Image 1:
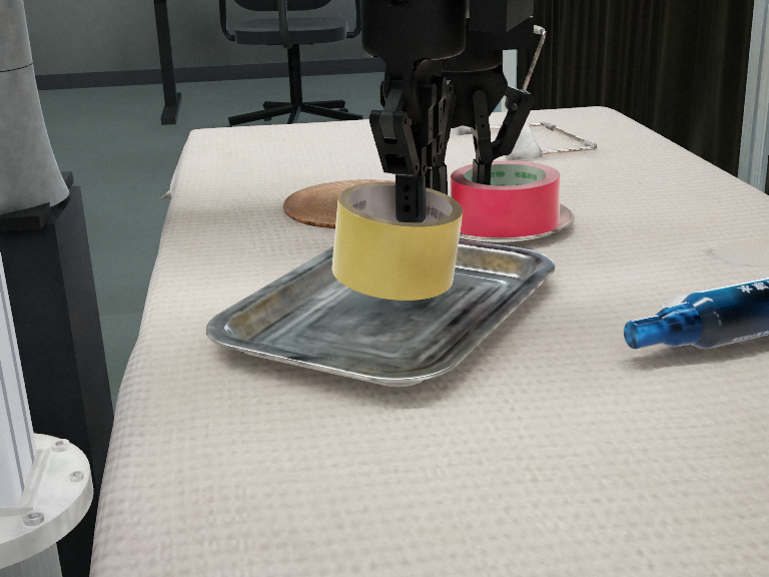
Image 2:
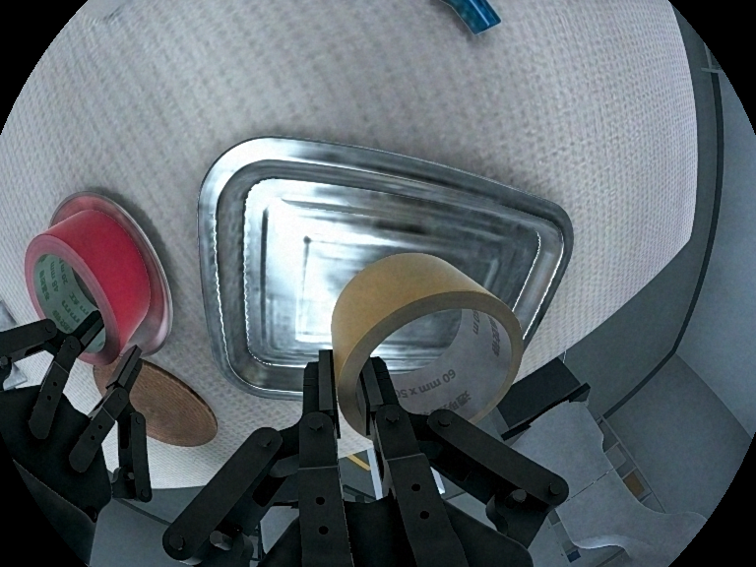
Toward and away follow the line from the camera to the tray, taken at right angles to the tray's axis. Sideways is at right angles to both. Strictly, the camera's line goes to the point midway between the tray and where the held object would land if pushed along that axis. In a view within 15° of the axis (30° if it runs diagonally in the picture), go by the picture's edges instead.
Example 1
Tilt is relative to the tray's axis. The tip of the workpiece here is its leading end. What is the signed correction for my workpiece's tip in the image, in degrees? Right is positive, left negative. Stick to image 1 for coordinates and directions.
7°
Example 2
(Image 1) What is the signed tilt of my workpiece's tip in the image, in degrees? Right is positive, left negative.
-7°
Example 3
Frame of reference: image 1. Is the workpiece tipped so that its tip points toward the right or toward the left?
Its tip points toward the left.
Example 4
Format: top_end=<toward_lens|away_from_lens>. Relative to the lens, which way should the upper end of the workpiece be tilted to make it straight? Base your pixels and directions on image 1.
top_end=away_from_lens
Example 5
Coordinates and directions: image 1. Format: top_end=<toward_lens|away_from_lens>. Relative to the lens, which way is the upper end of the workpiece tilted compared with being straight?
top_end=toward_lens
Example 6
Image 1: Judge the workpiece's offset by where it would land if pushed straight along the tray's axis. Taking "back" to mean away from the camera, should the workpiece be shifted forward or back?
forward
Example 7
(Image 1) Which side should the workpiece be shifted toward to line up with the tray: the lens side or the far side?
the lens side
